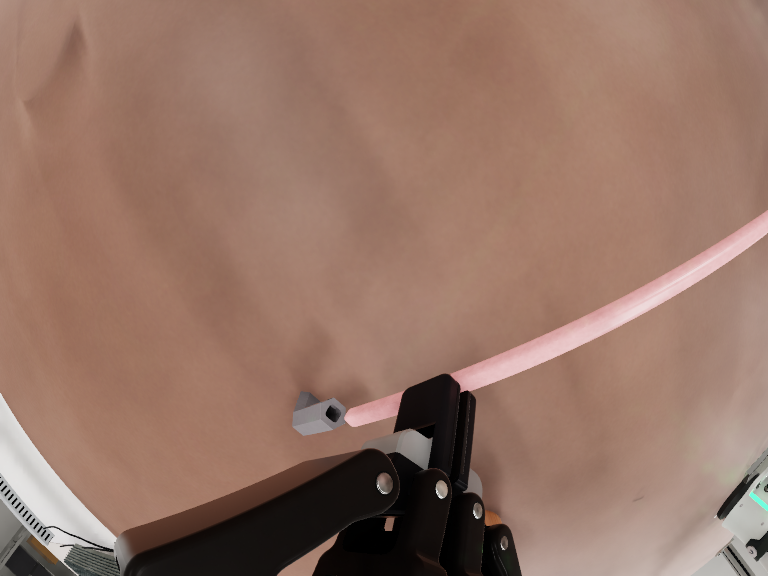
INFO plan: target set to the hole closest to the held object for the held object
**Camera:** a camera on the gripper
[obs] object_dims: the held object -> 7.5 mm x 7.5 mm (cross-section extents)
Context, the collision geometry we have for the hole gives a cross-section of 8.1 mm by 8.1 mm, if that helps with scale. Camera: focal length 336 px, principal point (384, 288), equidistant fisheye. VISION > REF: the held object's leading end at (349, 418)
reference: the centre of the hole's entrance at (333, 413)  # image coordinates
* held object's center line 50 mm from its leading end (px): (435, 391)
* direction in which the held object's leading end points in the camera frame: [-0.70, 0.45, 0.55]
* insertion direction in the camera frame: [-0.64, 0.44, 0.63]
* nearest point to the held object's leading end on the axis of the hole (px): (354, 407)
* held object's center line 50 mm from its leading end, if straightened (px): (428, 395)

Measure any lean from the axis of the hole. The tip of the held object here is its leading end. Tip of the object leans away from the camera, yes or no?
No

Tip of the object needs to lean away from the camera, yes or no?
Yes

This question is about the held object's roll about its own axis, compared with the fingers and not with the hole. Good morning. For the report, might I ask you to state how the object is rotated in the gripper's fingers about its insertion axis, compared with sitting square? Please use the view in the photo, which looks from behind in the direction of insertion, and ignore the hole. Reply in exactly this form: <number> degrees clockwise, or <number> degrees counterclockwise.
8 degrees clockwise

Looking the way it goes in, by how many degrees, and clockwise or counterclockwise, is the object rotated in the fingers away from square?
It's rotated 8° clockwise away from square.

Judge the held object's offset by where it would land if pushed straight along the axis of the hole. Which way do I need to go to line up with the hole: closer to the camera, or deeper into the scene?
Deeper into the scene.

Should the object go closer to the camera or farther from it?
Farther

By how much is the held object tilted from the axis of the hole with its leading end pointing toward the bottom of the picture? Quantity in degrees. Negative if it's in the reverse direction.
1

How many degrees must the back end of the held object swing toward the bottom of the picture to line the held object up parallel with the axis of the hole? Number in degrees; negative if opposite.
1
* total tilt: 6°
